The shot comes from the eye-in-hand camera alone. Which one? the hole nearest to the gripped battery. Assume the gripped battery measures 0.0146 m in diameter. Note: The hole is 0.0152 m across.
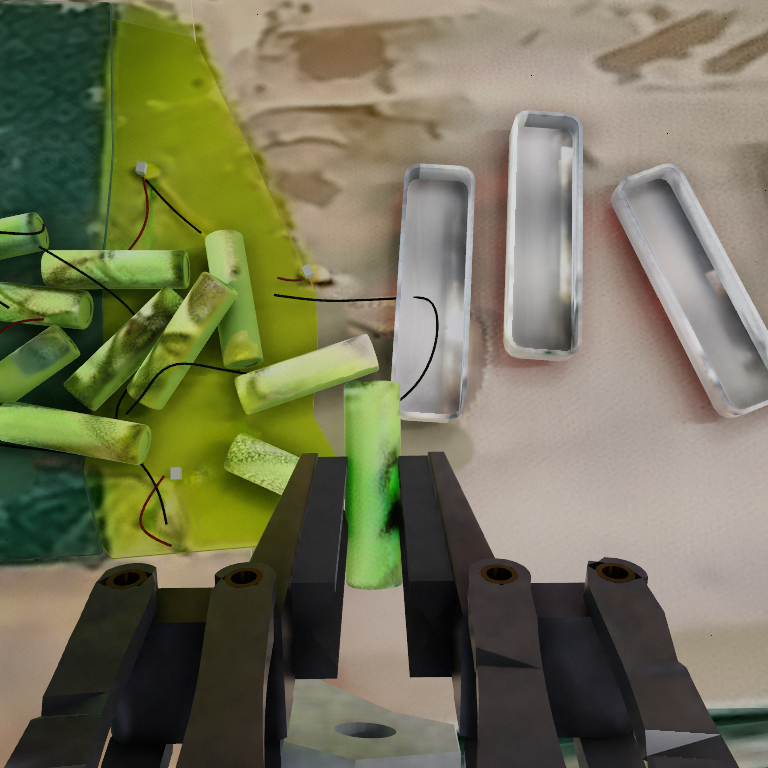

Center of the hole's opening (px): (365, 729)
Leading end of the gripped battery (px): (374, 584)
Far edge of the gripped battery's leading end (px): (374, 579)
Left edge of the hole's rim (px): (333, 728)
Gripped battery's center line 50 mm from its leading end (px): (371, 390)
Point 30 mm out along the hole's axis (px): (372, 602)
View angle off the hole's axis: 77.1°
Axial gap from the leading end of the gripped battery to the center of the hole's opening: 34.4 mm
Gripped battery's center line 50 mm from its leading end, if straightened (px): (386, 394)
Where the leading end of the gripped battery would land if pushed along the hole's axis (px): (366, 729)
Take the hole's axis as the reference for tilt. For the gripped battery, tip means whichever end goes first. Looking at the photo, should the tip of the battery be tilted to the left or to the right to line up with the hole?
To the left.
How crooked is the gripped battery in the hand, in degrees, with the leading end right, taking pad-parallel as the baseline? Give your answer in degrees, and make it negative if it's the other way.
0.3
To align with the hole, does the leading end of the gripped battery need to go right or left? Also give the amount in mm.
Left, 0.3 mm
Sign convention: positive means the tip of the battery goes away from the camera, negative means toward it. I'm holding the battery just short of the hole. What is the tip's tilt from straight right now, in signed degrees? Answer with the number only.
8.3
